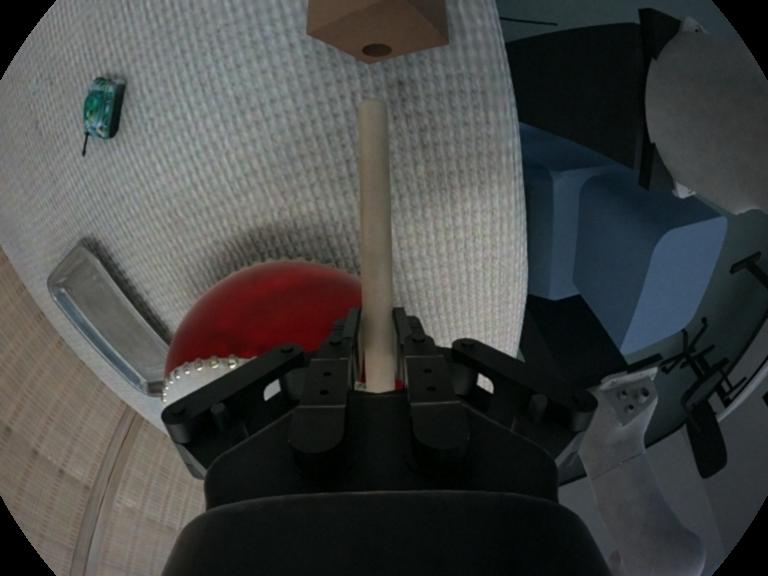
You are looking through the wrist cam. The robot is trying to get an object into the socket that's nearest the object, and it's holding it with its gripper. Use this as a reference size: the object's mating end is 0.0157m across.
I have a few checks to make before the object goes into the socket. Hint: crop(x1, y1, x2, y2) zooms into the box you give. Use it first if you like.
crop(280, 0, 490, 210)
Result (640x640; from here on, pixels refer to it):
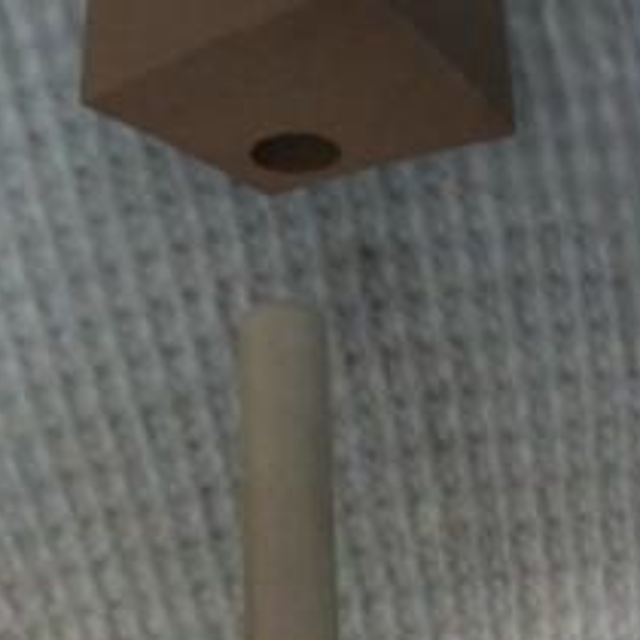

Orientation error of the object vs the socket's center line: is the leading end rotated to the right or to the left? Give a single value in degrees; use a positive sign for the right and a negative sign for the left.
-0.6

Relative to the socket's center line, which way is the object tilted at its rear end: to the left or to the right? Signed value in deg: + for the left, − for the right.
-0.6

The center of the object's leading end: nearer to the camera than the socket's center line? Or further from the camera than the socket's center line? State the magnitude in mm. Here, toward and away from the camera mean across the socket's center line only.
nearer, 0.9 mm

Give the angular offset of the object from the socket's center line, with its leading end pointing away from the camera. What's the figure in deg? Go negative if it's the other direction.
8.9

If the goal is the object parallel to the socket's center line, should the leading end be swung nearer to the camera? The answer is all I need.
yes

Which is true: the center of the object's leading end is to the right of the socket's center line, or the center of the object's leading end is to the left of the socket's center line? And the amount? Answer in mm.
left, 2.8 mm

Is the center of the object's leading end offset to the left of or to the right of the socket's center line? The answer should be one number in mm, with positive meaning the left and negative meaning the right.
2.8

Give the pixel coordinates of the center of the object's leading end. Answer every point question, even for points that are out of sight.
[282, 315]

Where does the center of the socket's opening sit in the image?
[295, 153]

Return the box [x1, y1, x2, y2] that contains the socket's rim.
[249, 132, 341, 173]

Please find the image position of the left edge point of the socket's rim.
[249, 155]

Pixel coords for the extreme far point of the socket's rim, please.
[295, 173]

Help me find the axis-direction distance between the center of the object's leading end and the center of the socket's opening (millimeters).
34.6 mm

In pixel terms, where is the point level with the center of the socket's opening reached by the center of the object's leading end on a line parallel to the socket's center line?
[280, 152]

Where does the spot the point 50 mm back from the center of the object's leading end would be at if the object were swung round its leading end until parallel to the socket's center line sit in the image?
[287, 588]

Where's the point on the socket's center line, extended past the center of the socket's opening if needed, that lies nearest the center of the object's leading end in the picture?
[298, 316]

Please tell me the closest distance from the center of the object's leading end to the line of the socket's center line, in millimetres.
2.9 mm
